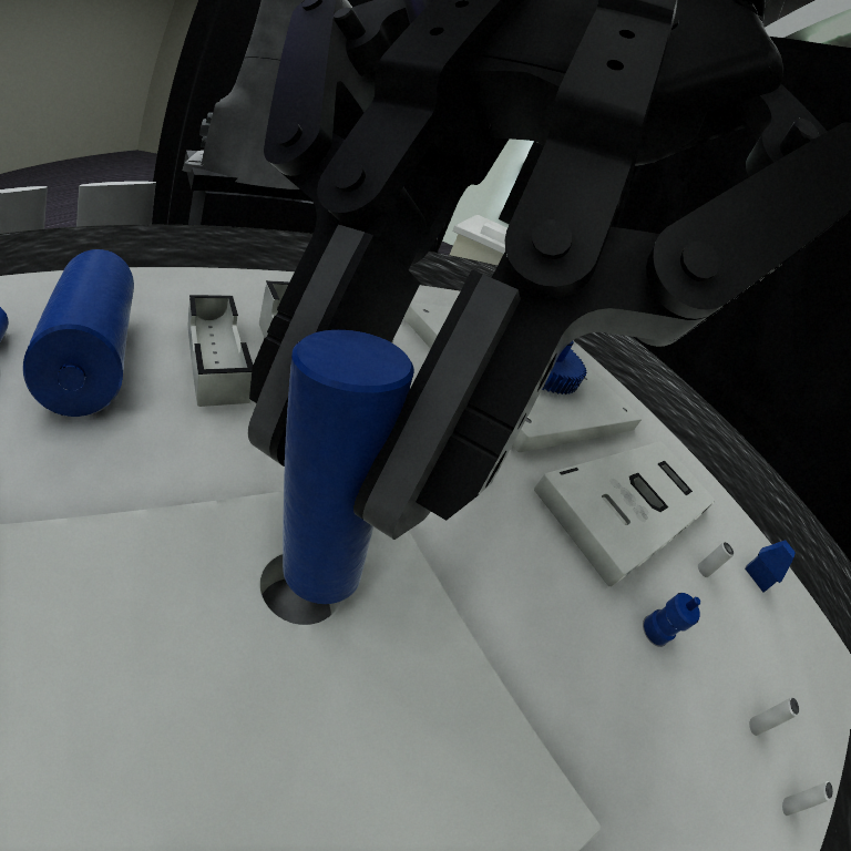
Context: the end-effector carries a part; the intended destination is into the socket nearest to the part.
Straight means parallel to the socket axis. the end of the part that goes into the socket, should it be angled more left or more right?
left

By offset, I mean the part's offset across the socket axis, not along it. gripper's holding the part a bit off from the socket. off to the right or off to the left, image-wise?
to the right

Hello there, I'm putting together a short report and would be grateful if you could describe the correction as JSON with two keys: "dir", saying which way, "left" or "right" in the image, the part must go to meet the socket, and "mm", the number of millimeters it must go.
{"dir": "left", "mm": 3.2}

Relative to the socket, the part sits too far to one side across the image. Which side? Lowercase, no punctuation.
right

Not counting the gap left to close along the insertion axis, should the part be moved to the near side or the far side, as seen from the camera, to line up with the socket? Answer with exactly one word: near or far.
near

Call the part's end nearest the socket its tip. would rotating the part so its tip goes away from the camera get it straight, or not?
yes
